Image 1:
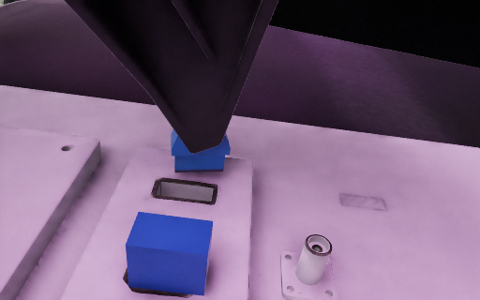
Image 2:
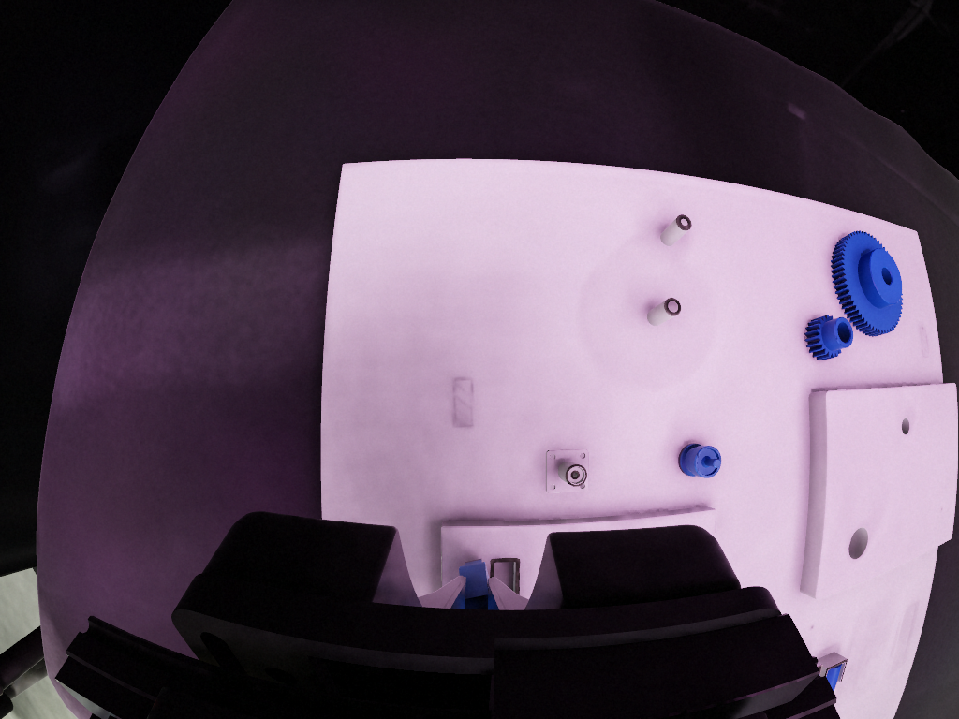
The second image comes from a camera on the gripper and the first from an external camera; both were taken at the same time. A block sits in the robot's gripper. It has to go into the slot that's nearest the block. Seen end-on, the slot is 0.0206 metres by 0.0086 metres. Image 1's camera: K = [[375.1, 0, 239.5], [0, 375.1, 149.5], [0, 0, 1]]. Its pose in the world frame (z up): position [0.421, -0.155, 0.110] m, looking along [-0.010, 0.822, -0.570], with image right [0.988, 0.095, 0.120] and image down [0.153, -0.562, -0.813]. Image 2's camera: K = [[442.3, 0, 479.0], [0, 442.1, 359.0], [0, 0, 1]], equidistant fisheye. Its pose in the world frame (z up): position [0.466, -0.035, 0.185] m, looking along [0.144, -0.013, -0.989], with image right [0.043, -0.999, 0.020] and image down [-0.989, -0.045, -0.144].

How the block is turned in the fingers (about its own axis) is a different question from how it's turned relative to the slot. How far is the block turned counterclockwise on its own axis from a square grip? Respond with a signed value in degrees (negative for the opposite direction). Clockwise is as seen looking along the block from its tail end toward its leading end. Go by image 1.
15
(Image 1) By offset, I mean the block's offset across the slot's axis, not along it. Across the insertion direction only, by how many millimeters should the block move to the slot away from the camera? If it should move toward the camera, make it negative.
-9.7 mm
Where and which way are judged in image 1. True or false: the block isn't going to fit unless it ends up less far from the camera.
True
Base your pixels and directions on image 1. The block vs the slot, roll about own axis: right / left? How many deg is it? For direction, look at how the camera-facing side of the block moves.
14° right
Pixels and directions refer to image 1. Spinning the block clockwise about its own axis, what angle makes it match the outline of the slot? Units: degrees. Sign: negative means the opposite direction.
14
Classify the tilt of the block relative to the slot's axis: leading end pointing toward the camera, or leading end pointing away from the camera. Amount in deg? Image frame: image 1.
1° toward
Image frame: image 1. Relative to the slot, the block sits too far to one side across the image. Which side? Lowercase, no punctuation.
right
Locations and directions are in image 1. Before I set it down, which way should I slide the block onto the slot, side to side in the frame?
Left
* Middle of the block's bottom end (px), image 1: (198, 167)
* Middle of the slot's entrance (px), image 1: (185, 190)
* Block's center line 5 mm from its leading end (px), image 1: (199, 156)
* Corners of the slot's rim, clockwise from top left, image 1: (160, 179), (214, 186), (211, 201), (154, 194)
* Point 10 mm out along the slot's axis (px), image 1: (186, 169)
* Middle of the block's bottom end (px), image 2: (479, 581)
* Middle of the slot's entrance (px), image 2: (504, 585)
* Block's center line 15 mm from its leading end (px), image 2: (478, 596)
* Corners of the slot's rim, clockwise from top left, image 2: (494, 562), (516, 561), (515, 608), (493, 609)
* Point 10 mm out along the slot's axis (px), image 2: (506, 595)
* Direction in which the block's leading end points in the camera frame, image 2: [0.00, 0.14, 0.99]
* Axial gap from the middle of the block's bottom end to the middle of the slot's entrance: 3.8 mm
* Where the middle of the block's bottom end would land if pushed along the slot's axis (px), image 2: (478, 578)
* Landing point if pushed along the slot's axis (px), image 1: (198, 174)
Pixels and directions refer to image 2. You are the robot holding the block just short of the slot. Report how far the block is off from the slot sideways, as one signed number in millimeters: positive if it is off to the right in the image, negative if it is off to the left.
-9.6 mm
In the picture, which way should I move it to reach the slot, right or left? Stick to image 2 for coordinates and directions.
right
